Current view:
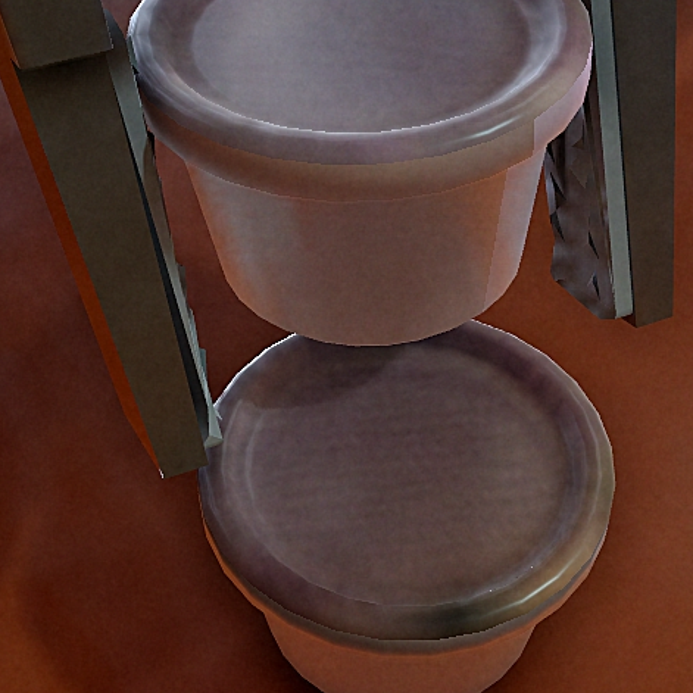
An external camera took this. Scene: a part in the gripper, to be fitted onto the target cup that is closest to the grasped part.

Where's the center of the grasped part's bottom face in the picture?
(372, 253)

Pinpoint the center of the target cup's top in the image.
(407, 455)

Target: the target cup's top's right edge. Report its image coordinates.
(617, 461)

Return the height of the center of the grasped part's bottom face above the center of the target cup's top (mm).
8 mm

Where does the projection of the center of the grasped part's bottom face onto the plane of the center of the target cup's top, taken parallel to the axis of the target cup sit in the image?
(372, 309)

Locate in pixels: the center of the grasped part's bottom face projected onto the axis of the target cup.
(410, 401)

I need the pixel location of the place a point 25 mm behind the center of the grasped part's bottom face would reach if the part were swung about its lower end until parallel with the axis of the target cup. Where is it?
(375, 44)

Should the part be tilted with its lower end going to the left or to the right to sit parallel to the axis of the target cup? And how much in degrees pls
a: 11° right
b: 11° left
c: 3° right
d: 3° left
d

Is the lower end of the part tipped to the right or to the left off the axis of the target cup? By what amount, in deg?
right, 3°

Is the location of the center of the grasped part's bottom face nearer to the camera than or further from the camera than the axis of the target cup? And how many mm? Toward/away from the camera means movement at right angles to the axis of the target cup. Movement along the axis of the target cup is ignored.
further, 19 mm

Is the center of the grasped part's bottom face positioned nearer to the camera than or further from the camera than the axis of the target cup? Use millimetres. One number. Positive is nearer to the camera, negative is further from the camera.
-19

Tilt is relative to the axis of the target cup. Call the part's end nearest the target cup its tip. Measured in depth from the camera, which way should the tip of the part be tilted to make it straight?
Away from the camera

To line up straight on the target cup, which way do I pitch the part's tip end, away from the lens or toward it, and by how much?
Away from the lens, 6°

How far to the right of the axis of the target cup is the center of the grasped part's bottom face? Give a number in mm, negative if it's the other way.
-4

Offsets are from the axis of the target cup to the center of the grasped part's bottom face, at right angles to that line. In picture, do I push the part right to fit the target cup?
Yes

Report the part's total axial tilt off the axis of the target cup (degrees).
7°
